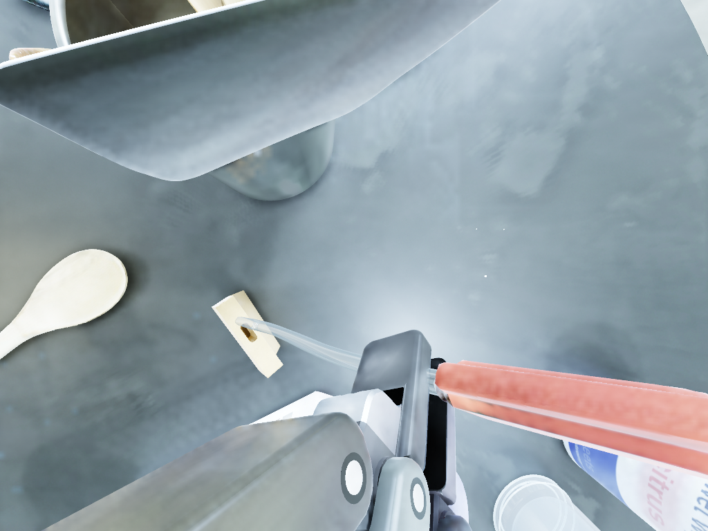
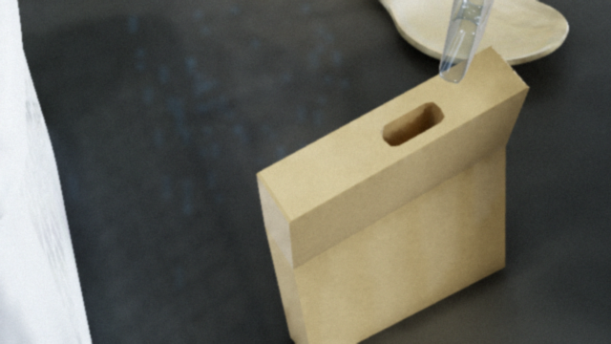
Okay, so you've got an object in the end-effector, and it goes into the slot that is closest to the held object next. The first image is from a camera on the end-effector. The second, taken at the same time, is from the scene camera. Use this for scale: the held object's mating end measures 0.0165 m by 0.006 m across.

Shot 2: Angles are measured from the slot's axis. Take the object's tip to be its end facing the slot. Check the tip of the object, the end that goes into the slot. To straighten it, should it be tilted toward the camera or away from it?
Toward the camera

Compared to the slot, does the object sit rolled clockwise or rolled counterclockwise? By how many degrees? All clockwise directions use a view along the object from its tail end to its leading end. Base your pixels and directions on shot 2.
counterclockwise, 32.9°

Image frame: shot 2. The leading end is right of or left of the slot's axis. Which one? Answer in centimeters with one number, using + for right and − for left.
0.7

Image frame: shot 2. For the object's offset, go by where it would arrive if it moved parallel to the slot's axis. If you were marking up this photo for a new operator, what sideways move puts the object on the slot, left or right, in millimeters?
Left, 7 mm

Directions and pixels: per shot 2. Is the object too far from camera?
Yes

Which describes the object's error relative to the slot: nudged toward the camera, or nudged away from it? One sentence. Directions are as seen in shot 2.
It's nudged away from the camera.
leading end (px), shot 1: (245,323)
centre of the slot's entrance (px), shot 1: (249,332)
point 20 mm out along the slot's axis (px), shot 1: (254,334)
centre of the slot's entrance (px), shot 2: (412,124)
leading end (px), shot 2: (460,55)
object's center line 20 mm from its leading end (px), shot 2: (472,11)
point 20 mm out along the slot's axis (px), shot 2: (420,79)
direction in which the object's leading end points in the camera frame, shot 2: [0.05, 0.33, 0.94]
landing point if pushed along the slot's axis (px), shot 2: (448,102)
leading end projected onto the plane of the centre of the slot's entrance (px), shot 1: (240,321)
